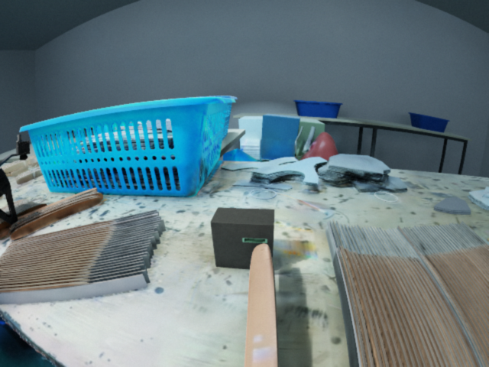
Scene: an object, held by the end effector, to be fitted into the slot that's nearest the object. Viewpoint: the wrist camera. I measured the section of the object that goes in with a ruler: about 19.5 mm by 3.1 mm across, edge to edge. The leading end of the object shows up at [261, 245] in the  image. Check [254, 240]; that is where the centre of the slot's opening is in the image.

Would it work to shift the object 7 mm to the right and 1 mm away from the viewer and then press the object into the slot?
No. That move goes the wrong way. Tilt the object's back end 5 degrees to the left and 4 degrees toward the viewer, pivoting on its leading end. Turn it 22 degrees clockwise, as seen from its back end. Move the object 7 mm to the left and 1 mm away from the viewer. Then slide it straight in.
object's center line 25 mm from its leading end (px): [261, 263]
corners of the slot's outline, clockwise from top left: [244, 238], [265, 239], [265, 242], [244, 241]
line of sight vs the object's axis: 40 degrees
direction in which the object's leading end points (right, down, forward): [0.05, -0.42, 0.91]
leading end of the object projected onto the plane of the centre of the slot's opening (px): [261, 240]
